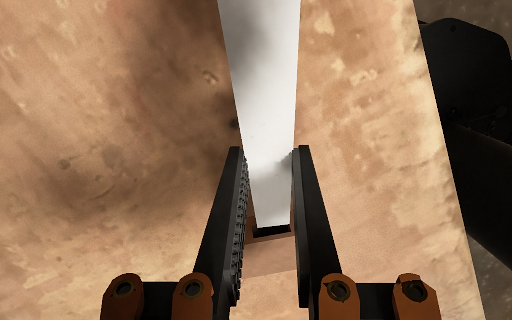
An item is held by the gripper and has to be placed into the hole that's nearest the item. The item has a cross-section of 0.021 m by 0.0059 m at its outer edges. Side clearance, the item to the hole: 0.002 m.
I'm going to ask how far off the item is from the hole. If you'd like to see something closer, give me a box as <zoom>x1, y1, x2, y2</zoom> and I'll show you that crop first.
<zoom>210, 150, 350, 290</zoom>
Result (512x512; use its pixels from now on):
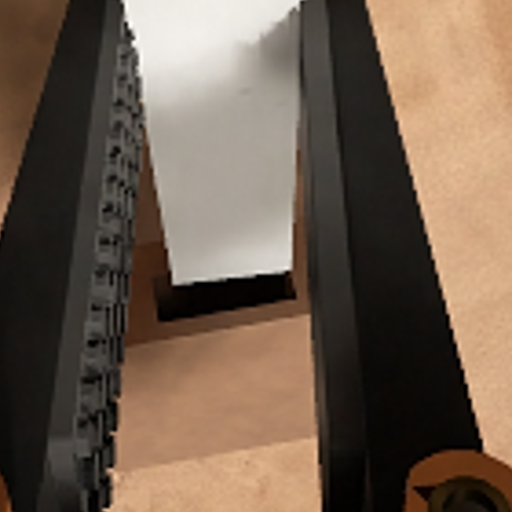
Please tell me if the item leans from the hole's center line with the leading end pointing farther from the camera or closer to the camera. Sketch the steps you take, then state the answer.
Leading end at x=230, y=262
50 mm back along its center line: x=221, y=135
If it were straight, that would be at x=212, y=71
The difference has a component of 58.6 px closer to the camera
At about 5.02 px/mm, that's 58.6 / 5.02 = 11.7 mm
Its tail end leans asin(11.7 / 50) = 14° that way, so its leading end points farther from the camera
=> farther
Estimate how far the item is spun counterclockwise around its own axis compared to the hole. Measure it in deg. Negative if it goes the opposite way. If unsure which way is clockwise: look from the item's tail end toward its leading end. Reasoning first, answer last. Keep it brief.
Across its leading end, its midline runs from x=172, y=269 to x=288, y=255
Matched to the hole, that would run from x=172, y=272 to x=287, y=251
So it's rolled about 4° clockwise
=> -4
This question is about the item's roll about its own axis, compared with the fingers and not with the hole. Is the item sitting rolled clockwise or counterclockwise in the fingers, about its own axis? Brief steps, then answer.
Across its leading end, its midline runs from x=172, y=269 to x=288, y=255
Square in the fingers, that would run from x=171, y=262 to x=288, y=261
So it's rolled about 7° counterclockwise
=> counterclockwise
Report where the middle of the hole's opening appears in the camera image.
x=223, y=287
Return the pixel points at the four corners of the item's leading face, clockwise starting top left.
x=170, y=253, x=285, y=239, x=290, y=270, x=173, y=284
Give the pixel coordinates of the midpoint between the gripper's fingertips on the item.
x=218, y=66
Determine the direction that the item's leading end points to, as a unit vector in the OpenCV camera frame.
[0.07, 0.52, 0.85]
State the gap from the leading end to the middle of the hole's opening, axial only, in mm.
3.9
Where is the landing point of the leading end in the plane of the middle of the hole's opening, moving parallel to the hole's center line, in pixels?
x=231, y=274
